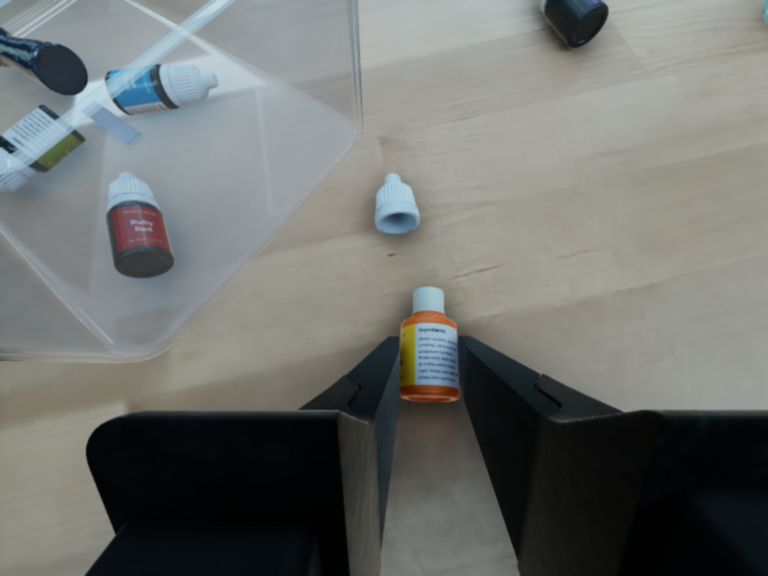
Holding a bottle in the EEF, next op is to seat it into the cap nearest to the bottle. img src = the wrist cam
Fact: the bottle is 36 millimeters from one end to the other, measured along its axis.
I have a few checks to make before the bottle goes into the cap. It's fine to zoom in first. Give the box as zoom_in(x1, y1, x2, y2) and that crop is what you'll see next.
zoom_in(330, 170, 560, 400)
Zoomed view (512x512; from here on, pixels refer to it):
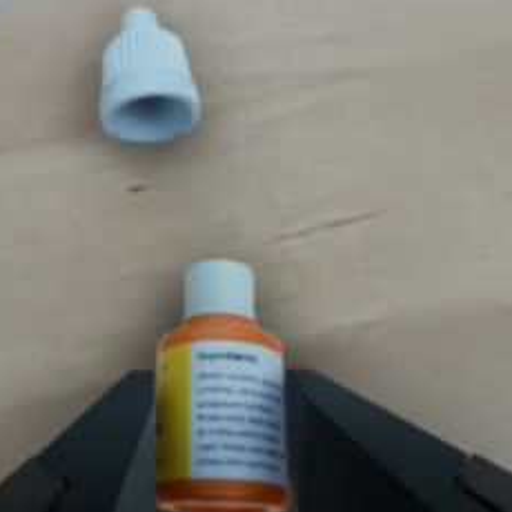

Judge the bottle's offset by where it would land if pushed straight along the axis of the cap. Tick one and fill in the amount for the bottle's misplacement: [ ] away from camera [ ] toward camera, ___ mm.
Away from camera, 2 mm

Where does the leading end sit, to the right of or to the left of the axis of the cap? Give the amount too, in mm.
Right, 8 mm

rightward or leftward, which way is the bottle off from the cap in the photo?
rightward

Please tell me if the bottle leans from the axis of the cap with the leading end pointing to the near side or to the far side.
Far side

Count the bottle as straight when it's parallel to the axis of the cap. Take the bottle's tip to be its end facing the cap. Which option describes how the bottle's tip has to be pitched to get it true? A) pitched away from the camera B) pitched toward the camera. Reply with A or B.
B

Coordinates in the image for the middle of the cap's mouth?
(150, 119)

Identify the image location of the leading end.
(218, 274)

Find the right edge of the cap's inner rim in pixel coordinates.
(192, 113)

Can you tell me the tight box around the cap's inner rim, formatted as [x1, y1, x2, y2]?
[109, 95, 192, 140]

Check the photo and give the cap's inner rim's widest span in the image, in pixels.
84 px

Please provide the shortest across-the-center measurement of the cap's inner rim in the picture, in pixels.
44 px

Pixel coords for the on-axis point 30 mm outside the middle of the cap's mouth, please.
(171, 284)

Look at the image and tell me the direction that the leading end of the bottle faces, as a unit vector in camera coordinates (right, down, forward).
[0.05, -0.90, 0.43]

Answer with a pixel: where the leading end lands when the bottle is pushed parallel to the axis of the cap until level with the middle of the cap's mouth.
(196, 119)
